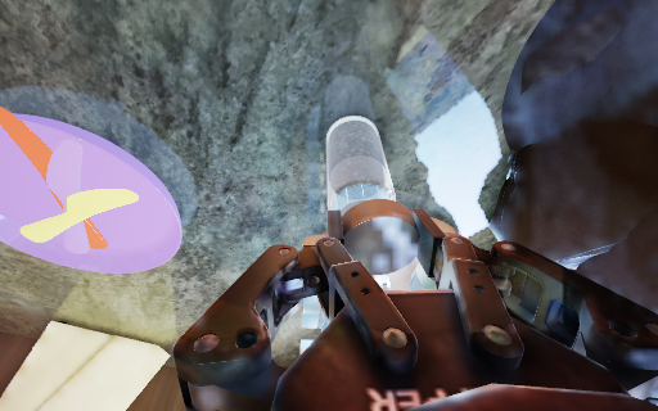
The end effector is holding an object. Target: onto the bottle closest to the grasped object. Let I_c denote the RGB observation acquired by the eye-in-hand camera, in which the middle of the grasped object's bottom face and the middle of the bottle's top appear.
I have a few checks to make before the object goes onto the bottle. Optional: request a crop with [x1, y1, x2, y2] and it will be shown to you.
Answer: [290, 160, 440, 310]
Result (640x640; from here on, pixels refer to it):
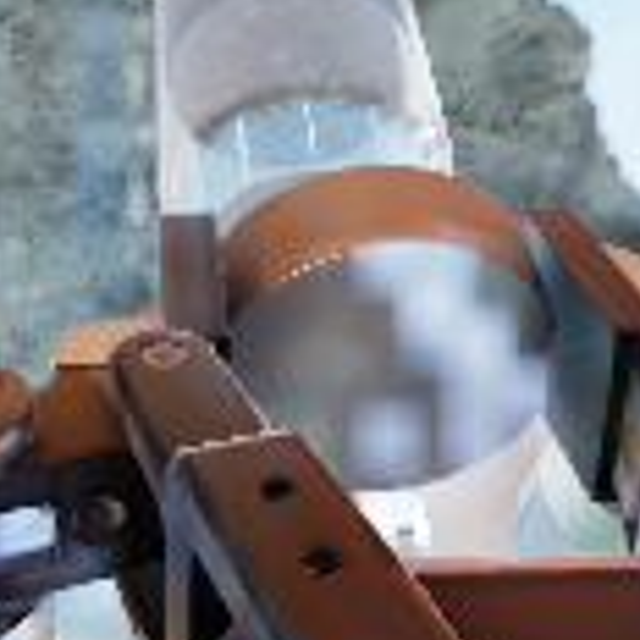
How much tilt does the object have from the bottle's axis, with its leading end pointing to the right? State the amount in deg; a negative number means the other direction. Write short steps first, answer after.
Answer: Leading end at (365, 294)
10 mm back along its center line: (377, 348)
If it were straight, that would be at (376, 355)
The difference has a component of 2.3 px to the right
At about 8.17 px/mm, that's 2.3 / 8.17 = 0.3 mm
Its tail end leans asin(0.3 / 10) = 2° that way, so its leading end points to the left
So: -2
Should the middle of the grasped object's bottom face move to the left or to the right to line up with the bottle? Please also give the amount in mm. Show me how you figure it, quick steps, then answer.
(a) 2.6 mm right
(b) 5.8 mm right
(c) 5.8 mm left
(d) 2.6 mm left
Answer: Leading end at (365, 294), bottle at (315, 258)
Gap along the axis ≈ 9.2 mm
Pushed straight on, it lands at (356, 242)
Its miss has a component of 43.2 px to the right
Scale that way ≈ 7.43 px/mm
Offset = 43.2 / 7.43 = 5.8 mm
So: c
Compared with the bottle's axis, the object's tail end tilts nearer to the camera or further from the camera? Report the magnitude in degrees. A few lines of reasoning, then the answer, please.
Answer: If it were straight, the object would be seen about 50° from end-on
It's seen about 43° from end-on
Its tail end leans 50 - 43 = 7° nearer to the camera, so its leading end points further from the camera
So: nearer, 7°
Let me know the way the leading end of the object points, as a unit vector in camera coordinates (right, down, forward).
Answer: [-0.02, -0.61, 0.79]
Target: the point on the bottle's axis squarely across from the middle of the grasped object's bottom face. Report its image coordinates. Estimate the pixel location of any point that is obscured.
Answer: (322, 310)
